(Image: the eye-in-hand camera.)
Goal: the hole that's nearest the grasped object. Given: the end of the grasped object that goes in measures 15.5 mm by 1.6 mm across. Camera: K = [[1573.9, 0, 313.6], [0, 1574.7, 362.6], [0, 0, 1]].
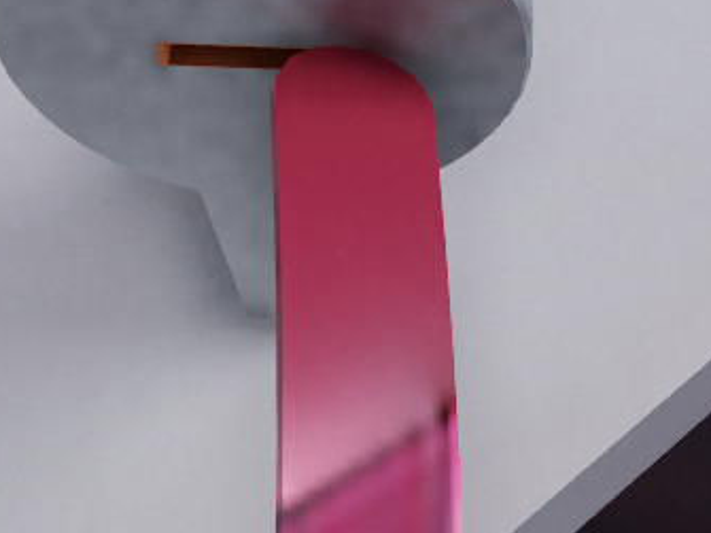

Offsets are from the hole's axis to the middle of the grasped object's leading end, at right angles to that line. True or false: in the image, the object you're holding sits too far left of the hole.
False

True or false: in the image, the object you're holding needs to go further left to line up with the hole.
True

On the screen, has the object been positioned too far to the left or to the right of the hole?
It has been positioned too far to the right.

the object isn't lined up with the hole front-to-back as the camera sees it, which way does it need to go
back, away from the camera

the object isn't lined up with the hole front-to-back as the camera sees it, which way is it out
forward, toward the camera

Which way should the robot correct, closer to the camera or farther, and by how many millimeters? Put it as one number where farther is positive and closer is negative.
+2.4 mm

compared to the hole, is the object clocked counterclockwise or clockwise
clockwise

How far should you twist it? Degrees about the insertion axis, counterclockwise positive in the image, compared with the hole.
+21

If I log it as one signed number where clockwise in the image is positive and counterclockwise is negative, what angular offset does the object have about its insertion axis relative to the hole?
21°

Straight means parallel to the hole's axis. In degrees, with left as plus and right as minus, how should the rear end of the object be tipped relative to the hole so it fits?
+3°

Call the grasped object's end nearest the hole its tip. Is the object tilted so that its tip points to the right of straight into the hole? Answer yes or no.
no

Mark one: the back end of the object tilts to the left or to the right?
right
